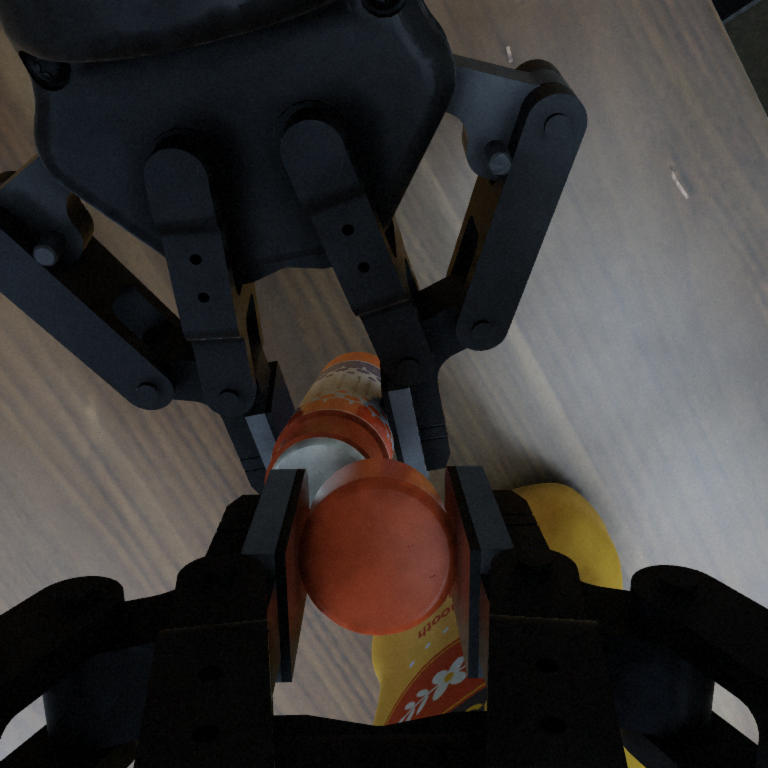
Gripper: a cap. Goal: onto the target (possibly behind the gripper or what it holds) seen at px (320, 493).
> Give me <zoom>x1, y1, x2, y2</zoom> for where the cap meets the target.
<zoom>210, 340, 560, 690</zoom>
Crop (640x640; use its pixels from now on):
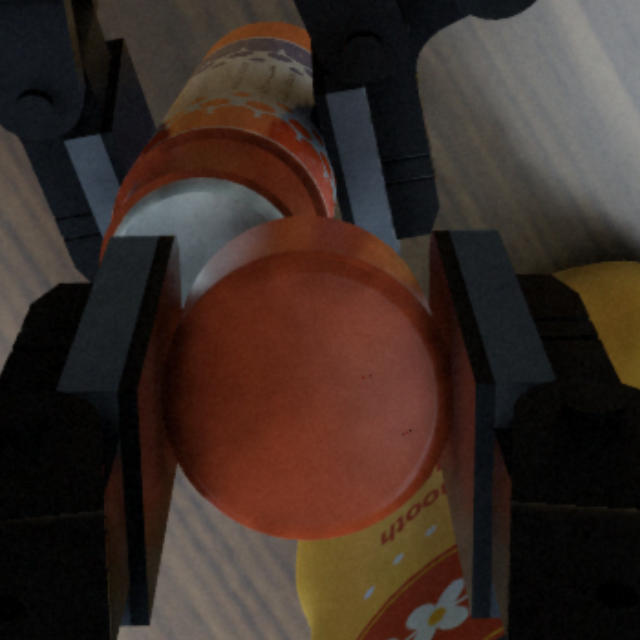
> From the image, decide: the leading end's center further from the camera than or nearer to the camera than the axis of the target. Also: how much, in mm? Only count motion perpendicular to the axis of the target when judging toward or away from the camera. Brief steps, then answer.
Leading end at [306, 341], target at [201, 279]
Gap along the axis ≈ 8.6 mm
Pushed straight on, it lands at [311, 313]
Its miss has a component of 1.4 px further from the camera
Scale that way ≈ 8.31 px/mm
Offset = 1.4 / 8.31 = 0.2 mm
Final answer: 0.2 mm further
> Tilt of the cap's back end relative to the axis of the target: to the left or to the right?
right
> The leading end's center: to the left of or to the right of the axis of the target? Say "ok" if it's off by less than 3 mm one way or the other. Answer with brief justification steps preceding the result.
Leading end at [306, 341], target at [201, 279]
Gap along the axis ≈ 8.6 mm
Pushed straight on, it lands at [311, 313]
Its miss has a component of 114.3 px to the right
Scale that way ≈ 8.8 px/mm
Offset = 114.3 / 8.8 = 13.0 mm
Final answer: right
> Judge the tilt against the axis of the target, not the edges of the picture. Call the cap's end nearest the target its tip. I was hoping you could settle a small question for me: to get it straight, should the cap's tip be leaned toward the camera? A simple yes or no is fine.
Yes
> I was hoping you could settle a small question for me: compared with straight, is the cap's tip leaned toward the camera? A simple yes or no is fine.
No
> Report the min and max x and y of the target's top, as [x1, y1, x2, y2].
[104, 184, 300, 372]
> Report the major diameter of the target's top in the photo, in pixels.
199
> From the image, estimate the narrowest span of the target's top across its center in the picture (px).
187
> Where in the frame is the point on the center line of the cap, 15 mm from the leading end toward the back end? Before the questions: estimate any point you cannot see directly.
[307, 374]
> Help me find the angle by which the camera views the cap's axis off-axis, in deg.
12
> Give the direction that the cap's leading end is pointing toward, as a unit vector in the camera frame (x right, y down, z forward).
[-0.02, -0.04, 1.00]
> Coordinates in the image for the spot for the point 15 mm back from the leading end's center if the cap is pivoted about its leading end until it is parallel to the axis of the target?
[295, 398]
